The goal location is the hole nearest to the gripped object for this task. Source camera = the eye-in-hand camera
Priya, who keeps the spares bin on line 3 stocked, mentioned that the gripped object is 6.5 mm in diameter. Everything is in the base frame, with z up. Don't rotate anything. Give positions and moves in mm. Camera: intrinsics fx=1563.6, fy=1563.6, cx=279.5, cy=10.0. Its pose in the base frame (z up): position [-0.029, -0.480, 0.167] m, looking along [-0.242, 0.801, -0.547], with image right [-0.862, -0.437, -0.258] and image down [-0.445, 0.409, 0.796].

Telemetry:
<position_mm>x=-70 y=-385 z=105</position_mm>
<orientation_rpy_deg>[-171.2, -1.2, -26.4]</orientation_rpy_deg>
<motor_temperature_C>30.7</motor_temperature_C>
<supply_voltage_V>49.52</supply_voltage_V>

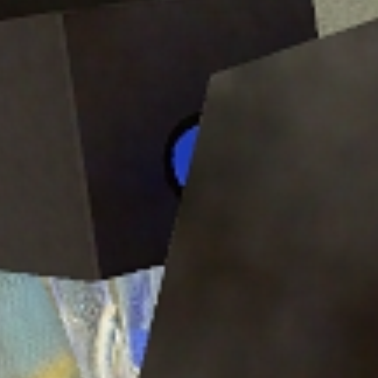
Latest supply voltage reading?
49.52 V

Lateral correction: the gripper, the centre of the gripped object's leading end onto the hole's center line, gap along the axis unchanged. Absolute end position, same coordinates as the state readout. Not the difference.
x=-73 y=-385 z=103
